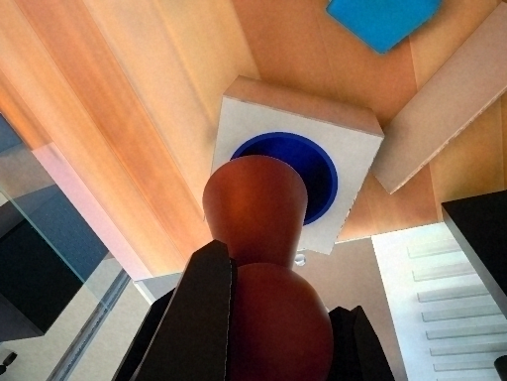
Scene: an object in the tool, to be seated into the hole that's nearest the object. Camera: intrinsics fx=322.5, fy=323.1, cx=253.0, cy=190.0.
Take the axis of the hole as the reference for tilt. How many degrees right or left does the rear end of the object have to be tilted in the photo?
11° left.

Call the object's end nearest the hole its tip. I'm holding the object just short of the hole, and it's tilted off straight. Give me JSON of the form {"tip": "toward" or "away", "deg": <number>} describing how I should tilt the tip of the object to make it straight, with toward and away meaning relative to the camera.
{"tip": "toward", "deg": 2}

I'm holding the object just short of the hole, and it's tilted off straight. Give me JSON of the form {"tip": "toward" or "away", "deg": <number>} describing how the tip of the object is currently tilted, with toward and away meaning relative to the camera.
{"tip": "away", "deg": 2}

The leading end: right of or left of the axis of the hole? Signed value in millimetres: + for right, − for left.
-8.3

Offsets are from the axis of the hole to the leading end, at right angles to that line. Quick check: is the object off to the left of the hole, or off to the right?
It's off to the left.
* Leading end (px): (254, 201)
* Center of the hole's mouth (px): (280, 184)
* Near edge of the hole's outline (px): (291, 138)
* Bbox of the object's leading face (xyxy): [203, 153, 306, 240]
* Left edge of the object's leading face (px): (202, 194)
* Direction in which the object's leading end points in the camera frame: [-0.03, -0.53, 0.85]
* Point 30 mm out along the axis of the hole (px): (272, 231)
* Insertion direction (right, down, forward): [0.16, -0.53, 0.83]
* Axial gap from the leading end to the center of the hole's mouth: 14.2 mm
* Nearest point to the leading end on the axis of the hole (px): (277, 204)
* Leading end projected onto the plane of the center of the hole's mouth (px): (260, 181)
